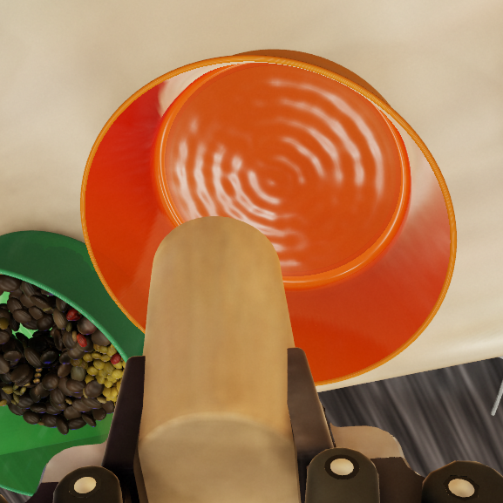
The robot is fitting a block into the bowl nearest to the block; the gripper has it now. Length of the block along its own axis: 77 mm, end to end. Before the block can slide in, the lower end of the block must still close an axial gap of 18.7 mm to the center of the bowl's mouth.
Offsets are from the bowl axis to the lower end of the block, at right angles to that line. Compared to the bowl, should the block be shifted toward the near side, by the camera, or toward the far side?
Toward the near side, 3.4 mm.
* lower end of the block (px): (216, 270)
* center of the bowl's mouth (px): (255, 239)
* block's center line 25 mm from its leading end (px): (215, 323)
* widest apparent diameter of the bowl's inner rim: 370 px
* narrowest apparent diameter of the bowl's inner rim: 312 px
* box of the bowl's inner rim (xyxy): [85, 62, 449, 384]
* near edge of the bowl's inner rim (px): (322, 75)
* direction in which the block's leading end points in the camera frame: [0.05, -0.43, 0.90]
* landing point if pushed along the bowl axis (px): (229, 238)
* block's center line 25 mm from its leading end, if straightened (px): (194, 320)
